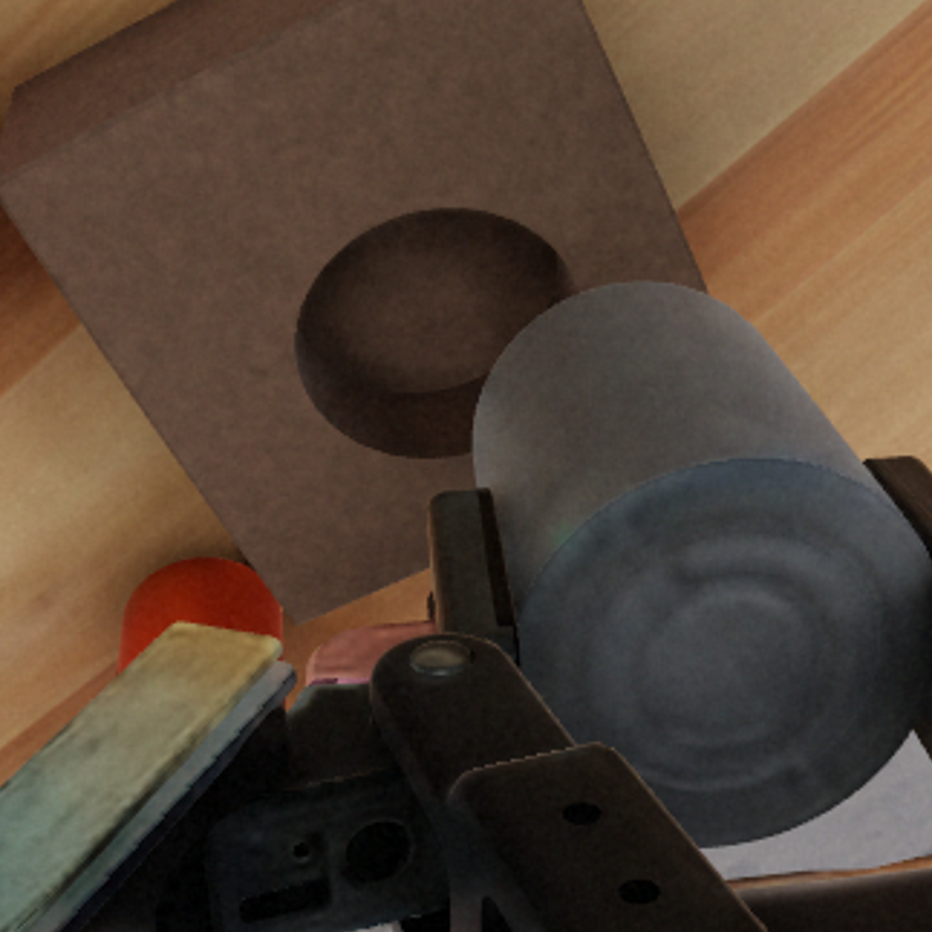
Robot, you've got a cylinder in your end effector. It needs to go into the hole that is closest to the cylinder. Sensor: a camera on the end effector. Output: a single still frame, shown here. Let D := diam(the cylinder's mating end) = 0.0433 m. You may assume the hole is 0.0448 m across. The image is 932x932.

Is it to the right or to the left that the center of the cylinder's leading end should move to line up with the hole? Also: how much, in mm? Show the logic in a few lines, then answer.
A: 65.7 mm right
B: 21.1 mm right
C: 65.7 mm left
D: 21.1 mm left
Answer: Leading end at [634, 437], hole at [440, 339]
Gap along the axis ≈ 38.4 mm
Pushed straight in, it lands at [571, 295]
Its miss has a component of 137.5 px to the right
Scale that way ≈ 6.52 px/mm
Offset = 137.5 / 6.52 = 21.1 mm
So: D
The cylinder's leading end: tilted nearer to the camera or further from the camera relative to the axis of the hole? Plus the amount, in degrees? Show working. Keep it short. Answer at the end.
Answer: If it were straight, the cylinder would be seen about 38° from end-on
It's seen about 23° from end-on
Its back end leans 38 - 23 = 15° nearer to the camera, so its leading end points further from the camera
So: 15° further
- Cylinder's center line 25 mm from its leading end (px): [666, 513]
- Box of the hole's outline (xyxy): [295, 208, 582, 458]
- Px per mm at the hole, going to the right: 6.5
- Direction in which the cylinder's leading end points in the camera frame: [0.01, -0.25, 0.97]
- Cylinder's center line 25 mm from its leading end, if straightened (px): [685, 555]
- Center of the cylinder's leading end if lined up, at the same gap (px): [482, 487]
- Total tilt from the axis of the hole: 15°
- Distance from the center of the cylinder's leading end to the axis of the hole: 21.1 mm
